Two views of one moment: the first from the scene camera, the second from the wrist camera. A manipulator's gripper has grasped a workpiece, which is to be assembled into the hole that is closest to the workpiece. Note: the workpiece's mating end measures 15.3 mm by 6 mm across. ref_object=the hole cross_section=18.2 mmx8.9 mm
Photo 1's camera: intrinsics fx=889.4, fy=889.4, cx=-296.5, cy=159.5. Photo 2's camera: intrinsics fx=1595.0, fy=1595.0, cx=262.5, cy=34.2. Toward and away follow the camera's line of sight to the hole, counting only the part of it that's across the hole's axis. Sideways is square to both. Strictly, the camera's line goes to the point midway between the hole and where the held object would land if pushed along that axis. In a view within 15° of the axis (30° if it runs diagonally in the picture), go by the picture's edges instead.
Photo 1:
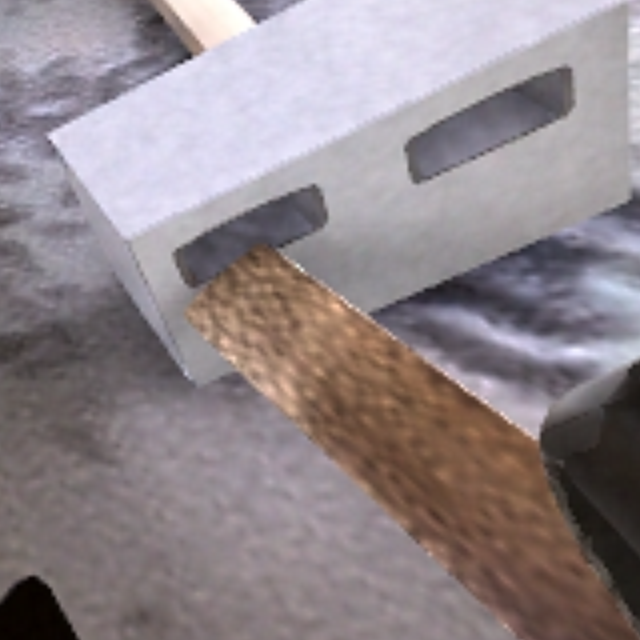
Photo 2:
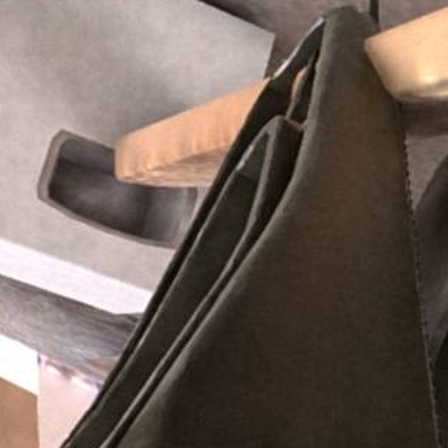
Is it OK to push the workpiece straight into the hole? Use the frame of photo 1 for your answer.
No. Swing the workpiece's tail end 8 degrees left, pivoting on its leading end. Turn it 18 degrees clockwise, as seen from its tail end. Move the workpiece 6.4 mm right and 4.5 mm closer to the camera. Then push it straight in.

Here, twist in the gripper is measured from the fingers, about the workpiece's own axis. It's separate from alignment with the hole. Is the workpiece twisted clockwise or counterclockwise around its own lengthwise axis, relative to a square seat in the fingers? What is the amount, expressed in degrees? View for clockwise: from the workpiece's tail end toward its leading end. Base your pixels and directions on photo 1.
23 degrees counterclockwise

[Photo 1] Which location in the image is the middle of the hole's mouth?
[249, 236]

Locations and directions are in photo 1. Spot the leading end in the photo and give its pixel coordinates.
[229, 285]

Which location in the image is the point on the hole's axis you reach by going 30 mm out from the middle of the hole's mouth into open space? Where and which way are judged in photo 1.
[406, 404]

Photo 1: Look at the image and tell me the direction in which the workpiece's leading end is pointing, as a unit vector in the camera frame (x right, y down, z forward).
[-0.16, -0.44, 0.88]

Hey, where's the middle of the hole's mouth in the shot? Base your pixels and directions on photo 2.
[118, 193]

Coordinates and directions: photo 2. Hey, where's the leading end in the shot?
[173, 163]

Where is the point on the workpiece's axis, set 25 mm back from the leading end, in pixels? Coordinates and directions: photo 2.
[237, 144]

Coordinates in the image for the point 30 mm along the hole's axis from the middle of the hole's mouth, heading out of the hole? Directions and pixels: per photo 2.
[228, 170]

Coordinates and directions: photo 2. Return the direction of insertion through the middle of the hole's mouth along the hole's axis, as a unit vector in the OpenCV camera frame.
[-0.47, 0.17, 0.86]

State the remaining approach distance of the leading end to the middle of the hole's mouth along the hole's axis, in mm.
1.6 mm

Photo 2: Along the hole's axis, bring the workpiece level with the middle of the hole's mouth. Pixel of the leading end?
[167, 164]

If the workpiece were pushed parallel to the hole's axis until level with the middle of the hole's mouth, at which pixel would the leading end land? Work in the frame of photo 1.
[223, 277]
